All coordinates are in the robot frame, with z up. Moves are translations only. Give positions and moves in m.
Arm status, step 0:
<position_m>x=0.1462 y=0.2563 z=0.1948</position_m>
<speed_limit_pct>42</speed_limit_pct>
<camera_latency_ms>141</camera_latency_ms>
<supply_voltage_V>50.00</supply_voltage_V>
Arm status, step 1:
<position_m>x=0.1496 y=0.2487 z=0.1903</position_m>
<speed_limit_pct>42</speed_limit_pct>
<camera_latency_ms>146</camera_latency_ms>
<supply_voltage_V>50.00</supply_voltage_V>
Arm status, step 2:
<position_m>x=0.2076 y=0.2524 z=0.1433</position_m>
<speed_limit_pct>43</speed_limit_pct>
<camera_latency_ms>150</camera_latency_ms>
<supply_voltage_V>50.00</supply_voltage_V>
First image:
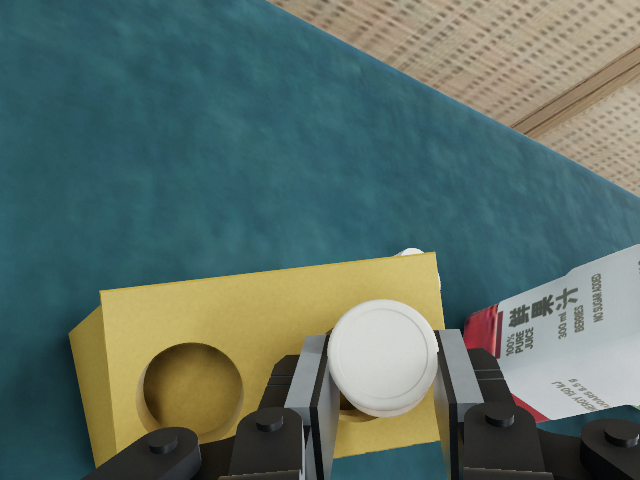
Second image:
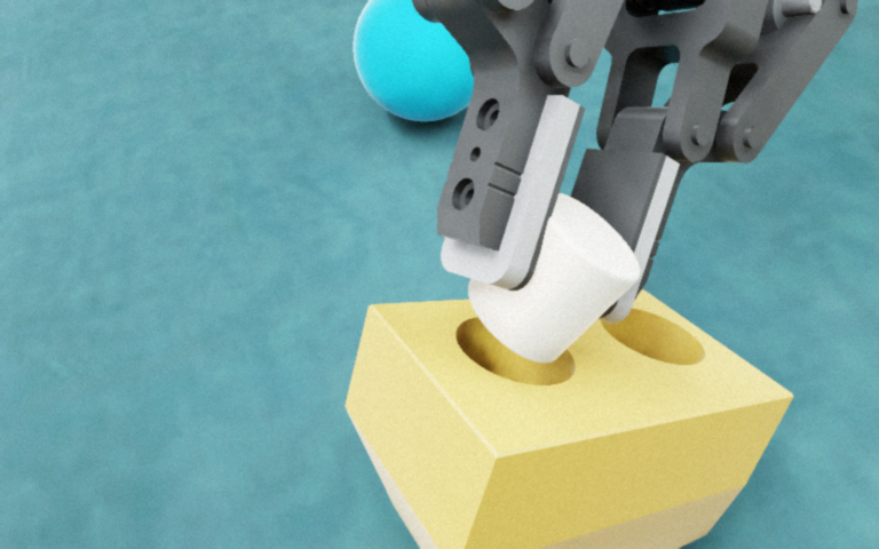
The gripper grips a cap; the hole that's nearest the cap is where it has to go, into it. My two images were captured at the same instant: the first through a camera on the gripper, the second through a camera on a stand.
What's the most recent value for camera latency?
150 ms

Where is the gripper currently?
x=0.2076 y=0.2524 z=0.1433
